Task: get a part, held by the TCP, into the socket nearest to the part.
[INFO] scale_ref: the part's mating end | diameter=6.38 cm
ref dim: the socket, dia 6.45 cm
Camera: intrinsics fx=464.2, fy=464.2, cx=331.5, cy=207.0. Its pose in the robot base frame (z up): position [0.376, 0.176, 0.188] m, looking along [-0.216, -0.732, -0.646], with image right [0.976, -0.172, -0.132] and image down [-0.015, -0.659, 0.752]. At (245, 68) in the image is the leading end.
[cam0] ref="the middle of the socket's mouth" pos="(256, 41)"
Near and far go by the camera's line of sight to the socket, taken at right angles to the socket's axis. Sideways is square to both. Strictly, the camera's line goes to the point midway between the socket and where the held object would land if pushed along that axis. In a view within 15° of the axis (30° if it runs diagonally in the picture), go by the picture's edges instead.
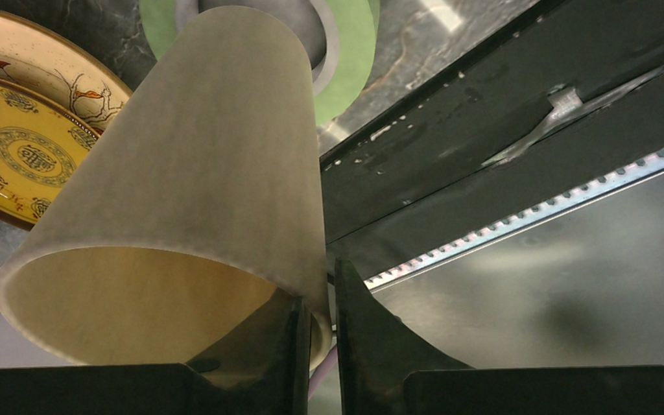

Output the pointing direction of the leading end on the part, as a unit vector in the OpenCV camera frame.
[0.03, -0.76, 0.65]

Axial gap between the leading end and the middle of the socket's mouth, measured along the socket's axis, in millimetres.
11 mm

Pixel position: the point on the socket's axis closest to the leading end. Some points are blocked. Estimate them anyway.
(251, 54)

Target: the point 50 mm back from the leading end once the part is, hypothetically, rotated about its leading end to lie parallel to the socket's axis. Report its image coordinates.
(212, 140)

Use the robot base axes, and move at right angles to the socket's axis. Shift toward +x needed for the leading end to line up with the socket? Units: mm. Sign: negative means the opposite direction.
5

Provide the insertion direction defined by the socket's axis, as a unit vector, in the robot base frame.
[0.00, 0.00, -1.00]

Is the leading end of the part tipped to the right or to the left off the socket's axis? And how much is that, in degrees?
left, 5°

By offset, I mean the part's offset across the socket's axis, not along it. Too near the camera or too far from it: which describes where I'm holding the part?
Too far from it.

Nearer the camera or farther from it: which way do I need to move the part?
Nearer the camera.

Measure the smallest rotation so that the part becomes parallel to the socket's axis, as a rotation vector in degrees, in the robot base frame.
[-1, -5, 0]

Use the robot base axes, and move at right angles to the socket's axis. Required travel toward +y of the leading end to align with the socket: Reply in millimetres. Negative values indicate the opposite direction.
7

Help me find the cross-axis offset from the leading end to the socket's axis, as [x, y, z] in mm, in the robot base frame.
[5.1, 6.7, 0.0]
